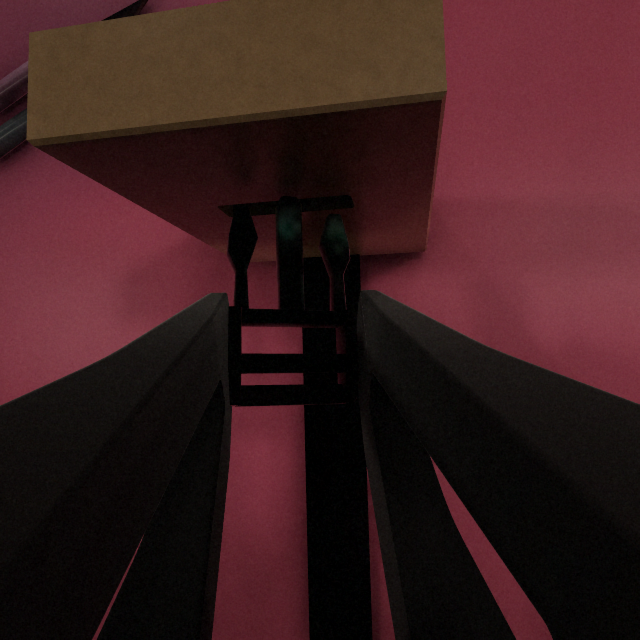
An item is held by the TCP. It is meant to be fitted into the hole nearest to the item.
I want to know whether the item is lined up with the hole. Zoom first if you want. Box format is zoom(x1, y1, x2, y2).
zoom(80, 120, 430, 470)
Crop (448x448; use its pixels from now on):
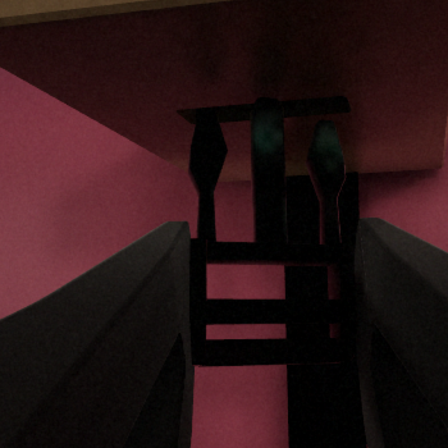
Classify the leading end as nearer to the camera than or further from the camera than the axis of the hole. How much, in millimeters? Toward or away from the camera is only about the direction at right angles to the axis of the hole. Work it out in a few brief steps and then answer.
Leading end at (266, 102), hole at (264, 111)
Gap along the axis ≈ 1.0 mm
Pushed straight in, it lands at (266, 95)
Its miss has a component of 15.8 px nearer to the camera
Scale that way ≈ 2.23 px/mm
Offset = 15.8 / 2.23 = 7.1 mm
Answer: 7.1 mm nearer
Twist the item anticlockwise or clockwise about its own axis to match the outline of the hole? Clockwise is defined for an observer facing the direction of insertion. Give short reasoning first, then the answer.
Across its leading end, its midline runs from (251, 100) to (281, 103)
Matched to the hole, that would run from (251, 103) to (281, 100)
So it's rolled about 26° clockwise
Answer: anticlockwise
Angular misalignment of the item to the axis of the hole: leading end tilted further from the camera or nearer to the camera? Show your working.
If it were straight, the item would be seen about 72° from end-on
It's seen about 65° from end-on
Its back end leans 72 - 65 = 7° nearer to the camera, so its leading end points further from the camera
Answer: further
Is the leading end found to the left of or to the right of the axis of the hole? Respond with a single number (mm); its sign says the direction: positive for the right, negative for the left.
0.3
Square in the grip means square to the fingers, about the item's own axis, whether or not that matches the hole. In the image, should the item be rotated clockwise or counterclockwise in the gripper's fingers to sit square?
counterclockwise
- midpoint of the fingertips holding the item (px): (274, 262)
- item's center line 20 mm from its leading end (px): (269, 243)
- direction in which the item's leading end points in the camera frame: [-0.04, -0.98, 0.20]
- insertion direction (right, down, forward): [-0.02, -1.00, 0.08]
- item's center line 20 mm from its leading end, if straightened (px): (269, 246)
